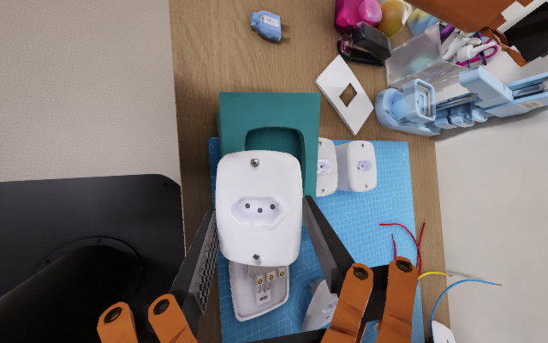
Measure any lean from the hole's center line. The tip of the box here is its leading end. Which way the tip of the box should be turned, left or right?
It should be turned to the left.
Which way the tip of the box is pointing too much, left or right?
It points too much to the right.
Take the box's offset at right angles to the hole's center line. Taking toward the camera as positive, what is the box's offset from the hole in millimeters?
-21.8 mm
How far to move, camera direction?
21.8 mm toward the camera.
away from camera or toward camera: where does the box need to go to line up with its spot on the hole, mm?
toward camera, 21.8 mm
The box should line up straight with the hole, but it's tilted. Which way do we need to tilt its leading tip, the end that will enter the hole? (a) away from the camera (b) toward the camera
b
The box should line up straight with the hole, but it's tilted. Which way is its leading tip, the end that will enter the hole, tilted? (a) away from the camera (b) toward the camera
a
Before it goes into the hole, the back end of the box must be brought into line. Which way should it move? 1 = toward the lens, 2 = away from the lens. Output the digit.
2
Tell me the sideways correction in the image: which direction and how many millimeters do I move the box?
Right, 8.3 mm
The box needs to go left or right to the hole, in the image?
Right
